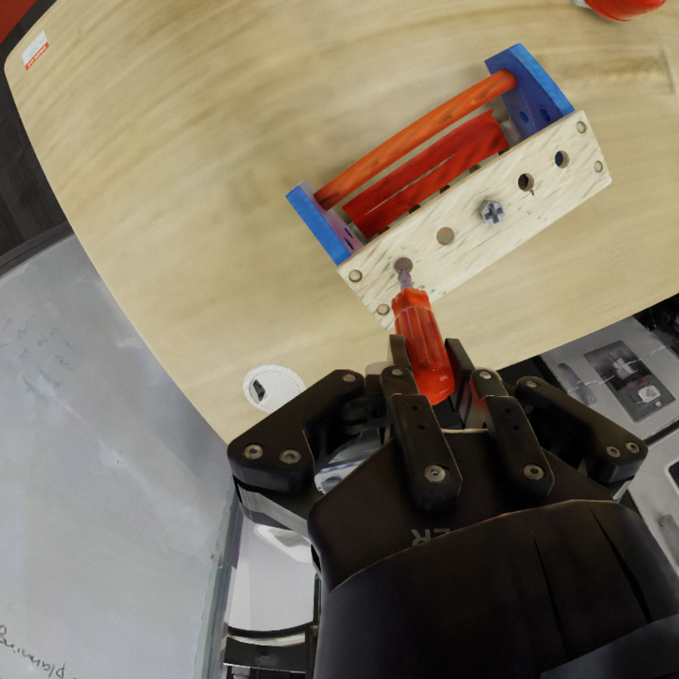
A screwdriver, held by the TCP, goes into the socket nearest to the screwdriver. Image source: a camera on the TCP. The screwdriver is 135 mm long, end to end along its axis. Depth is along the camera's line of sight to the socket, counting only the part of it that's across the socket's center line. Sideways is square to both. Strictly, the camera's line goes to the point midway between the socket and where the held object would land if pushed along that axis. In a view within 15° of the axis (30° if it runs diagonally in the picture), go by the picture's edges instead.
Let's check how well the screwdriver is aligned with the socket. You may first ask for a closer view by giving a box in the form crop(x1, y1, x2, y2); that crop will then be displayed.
crop(350, 210, 450, 310)
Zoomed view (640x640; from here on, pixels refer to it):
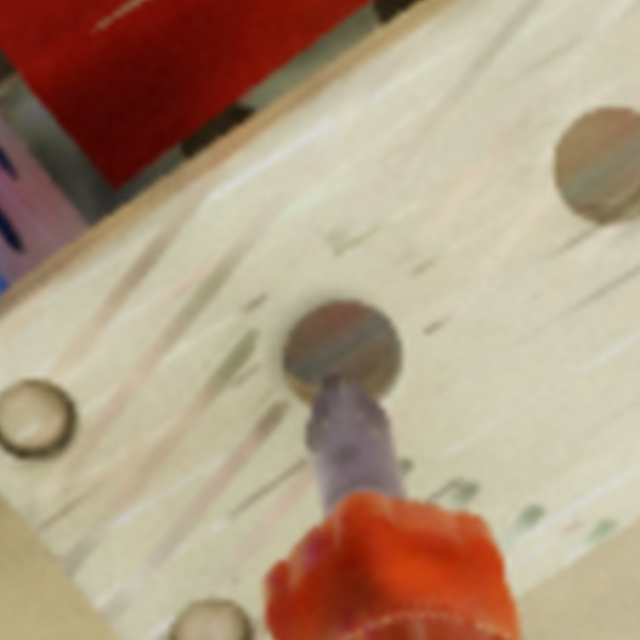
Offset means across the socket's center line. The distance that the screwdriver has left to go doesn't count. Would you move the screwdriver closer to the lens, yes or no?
Yes
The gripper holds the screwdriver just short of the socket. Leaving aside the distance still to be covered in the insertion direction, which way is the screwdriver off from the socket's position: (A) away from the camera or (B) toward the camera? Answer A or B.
A
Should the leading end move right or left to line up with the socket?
Right
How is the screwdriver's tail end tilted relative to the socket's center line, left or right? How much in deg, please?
Left, 4°
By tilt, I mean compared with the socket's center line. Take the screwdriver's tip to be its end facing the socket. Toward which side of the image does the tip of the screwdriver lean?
Right
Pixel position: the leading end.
(337, 392)
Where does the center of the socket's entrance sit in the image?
(343, 358)
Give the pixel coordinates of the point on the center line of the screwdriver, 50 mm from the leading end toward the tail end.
(383, 580)
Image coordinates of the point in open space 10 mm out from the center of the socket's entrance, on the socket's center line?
(357, 387)
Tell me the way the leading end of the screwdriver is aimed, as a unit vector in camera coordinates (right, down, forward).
[0.07, -0.55, 0.83]
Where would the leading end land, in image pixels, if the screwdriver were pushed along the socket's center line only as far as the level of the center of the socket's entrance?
(330, 377)
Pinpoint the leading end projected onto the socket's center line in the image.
(351, 373)
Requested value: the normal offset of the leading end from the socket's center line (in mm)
3 mm
